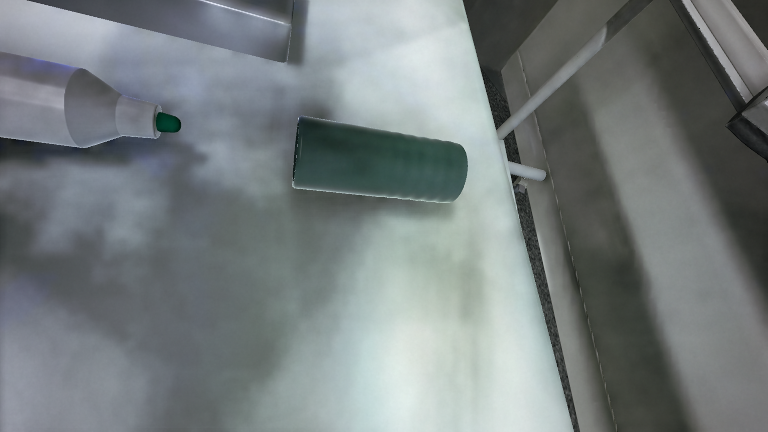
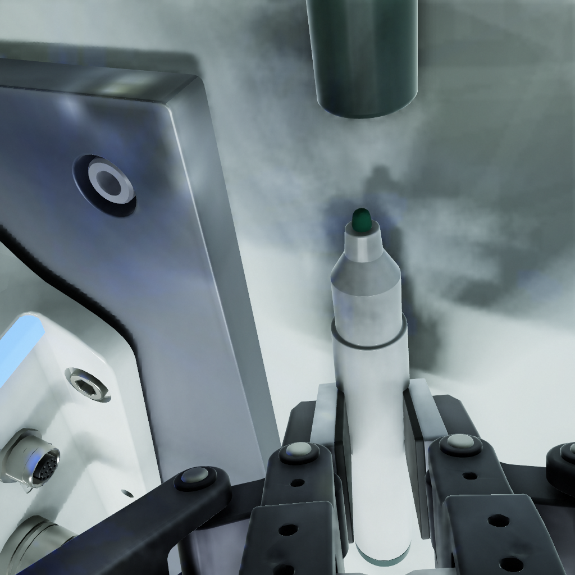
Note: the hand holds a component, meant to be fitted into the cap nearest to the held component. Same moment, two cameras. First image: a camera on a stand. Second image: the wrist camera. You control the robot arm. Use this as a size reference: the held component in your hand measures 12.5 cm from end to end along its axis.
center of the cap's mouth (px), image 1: (295, 152)
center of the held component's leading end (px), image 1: (180, 125)
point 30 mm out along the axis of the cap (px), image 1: (146, 131)
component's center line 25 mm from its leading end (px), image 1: (22, 98)
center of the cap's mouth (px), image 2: (366, 95)
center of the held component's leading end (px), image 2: (361, 209)
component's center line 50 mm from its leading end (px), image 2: (372, 383)
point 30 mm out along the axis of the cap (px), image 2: (374, 233)
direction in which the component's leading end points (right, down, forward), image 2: [-0.13, -0.78, -0.61]
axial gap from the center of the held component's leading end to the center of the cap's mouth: 24 mm
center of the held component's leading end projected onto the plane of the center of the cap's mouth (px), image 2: (353, 96)
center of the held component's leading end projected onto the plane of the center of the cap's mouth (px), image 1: (296, 142)
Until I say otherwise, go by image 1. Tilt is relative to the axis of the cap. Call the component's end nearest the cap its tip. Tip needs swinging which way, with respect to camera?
Toward the camera.
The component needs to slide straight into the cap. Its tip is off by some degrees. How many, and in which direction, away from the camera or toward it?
4 degrees, away from the camera.
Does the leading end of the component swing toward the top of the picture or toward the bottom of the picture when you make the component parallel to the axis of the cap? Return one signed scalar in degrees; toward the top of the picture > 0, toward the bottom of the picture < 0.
1
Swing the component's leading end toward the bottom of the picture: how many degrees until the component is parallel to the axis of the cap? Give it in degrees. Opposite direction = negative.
-1
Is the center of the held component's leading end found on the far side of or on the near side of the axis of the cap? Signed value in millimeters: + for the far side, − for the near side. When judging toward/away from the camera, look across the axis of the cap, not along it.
1
